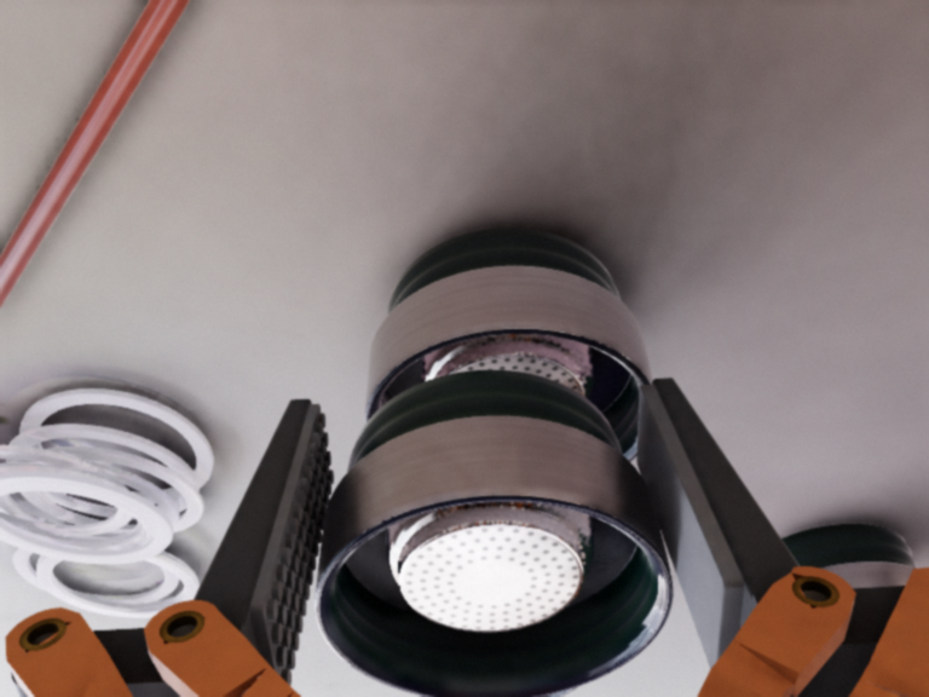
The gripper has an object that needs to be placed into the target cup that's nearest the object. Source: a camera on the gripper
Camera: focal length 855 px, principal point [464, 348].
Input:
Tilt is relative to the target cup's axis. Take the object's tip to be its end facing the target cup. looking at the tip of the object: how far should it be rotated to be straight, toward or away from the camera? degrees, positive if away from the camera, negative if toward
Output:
-9°
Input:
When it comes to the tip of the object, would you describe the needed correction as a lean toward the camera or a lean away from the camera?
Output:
Toward
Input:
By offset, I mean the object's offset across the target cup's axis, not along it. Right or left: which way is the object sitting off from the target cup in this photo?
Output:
left
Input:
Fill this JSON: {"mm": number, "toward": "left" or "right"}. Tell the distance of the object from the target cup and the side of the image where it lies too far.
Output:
{"mm": 6, "toward": "left"}
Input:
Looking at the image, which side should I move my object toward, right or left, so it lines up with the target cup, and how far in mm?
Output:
Right, 6 mm
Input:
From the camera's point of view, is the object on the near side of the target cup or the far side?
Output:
The near side.
